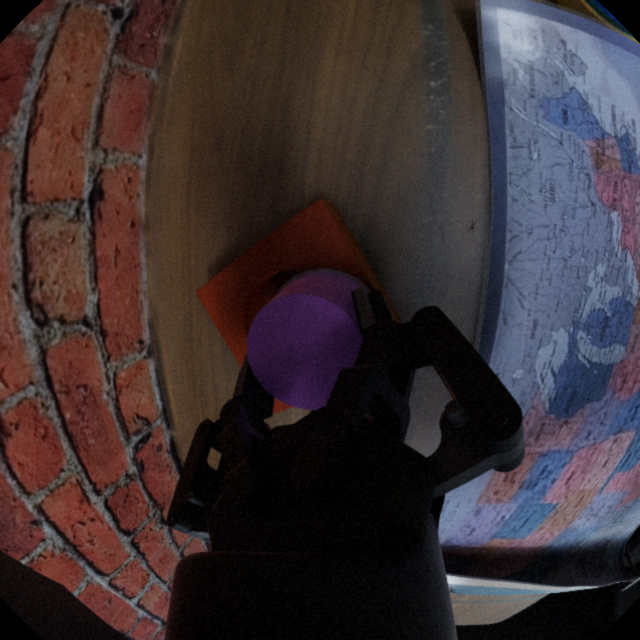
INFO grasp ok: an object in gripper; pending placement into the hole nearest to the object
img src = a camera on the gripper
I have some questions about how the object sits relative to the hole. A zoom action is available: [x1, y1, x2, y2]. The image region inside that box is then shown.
[170, 110, 510, 450]
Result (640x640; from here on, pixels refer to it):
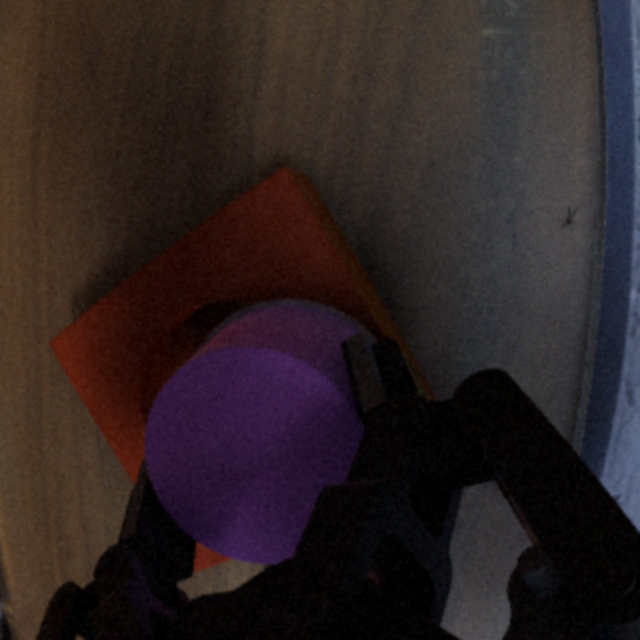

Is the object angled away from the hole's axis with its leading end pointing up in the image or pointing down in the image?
down

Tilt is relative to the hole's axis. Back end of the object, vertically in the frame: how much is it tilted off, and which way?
4°, up

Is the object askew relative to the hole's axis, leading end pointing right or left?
left

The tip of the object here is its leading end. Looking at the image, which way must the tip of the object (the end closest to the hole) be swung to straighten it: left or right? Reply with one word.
right

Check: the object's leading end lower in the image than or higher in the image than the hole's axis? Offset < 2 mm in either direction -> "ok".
higher
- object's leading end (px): (291, 409)
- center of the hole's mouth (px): (230, 407)
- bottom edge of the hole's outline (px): (234, 501)
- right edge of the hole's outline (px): (336, 418)
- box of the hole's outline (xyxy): [138, 301, 335, 501]
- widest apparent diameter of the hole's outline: 212 px
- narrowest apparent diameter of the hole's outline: 184 px
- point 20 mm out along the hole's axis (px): (208, 426)
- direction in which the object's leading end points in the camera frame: [0.21, -0.24, 0.95]
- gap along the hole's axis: 5.3 mm
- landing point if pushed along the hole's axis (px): (295, 404)
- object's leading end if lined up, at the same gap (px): (225, 412)
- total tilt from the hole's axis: 6°
